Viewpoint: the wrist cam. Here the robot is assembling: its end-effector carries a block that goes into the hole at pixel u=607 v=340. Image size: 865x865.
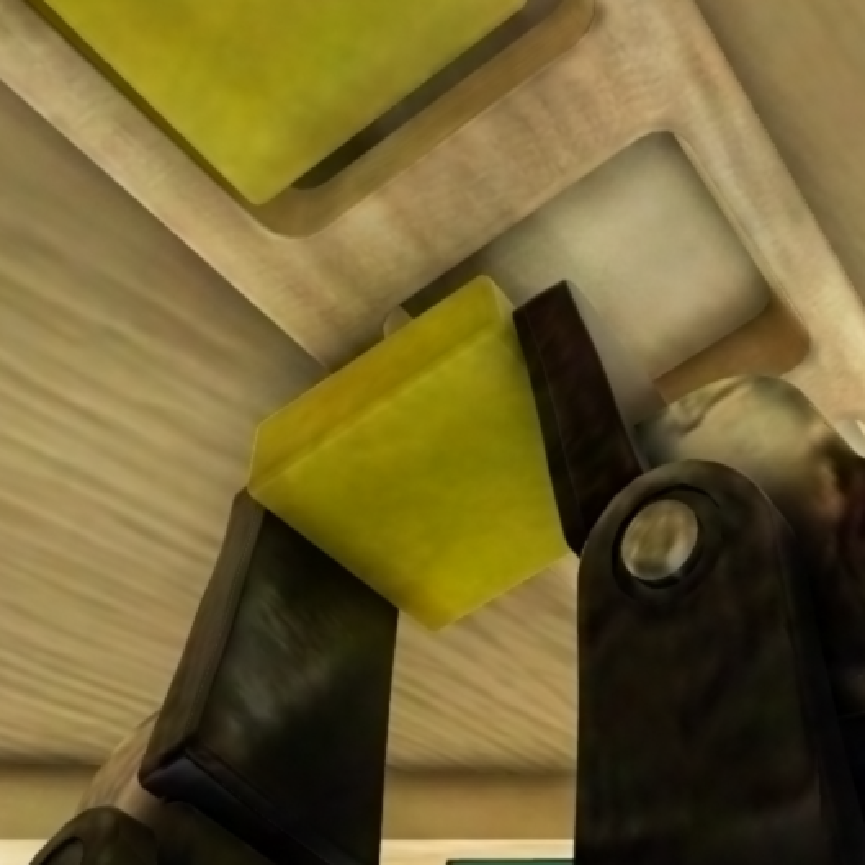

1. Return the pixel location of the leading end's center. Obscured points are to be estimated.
[452, 433]

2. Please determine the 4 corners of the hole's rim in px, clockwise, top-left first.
[366, 327], [674, 113], [821, 353], [556, 512]

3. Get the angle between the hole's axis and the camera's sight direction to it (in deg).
38

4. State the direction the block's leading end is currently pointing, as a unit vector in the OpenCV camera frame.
[-0.14, -0.50, 0.85]

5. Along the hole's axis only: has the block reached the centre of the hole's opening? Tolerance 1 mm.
No

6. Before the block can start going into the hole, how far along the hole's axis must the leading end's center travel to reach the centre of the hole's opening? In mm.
2.9 mm

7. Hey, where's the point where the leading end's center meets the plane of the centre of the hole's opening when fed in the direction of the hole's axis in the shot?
[449, 416]

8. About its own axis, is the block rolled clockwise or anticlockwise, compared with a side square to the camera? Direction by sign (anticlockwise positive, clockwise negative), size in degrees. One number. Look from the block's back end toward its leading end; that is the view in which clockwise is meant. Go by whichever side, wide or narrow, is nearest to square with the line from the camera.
31

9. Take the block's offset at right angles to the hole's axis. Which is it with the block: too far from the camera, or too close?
Too far from the camera, 5.0 mm.

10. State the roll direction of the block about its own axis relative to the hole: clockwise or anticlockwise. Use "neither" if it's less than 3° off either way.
neither

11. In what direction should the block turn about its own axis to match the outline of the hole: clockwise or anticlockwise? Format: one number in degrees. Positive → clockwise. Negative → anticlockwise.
-1
